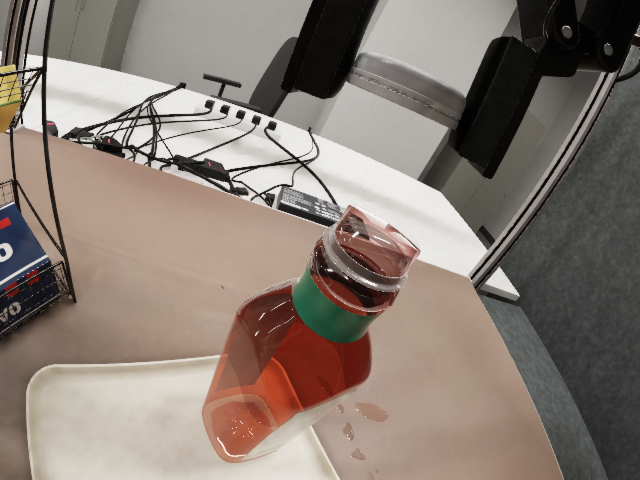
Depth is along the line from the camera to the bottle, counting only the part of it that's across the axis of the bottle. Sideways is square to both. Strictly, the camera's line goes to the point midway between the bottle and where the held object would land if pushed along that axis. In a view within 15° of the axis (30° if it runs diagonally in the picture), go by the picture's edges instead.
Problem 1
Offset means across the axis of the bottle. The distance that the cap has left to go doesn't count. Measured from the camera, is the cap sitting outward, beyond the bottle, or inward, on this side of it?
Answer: Inward
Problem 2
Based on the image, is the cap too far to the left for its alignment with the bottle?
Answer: Yes
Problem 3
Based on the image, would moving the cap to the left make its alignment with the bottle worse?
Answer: Yes
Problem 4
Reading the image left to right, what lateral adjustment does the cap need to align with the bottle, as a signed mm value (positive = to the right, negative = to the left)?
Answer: +18 mm
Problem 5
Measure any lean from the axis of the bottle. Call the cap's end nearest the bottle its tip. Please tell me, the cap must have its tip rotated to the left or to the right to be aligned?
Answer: To the left.
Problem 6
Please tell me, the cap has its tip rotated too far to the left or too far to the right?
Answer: Too far to the right.
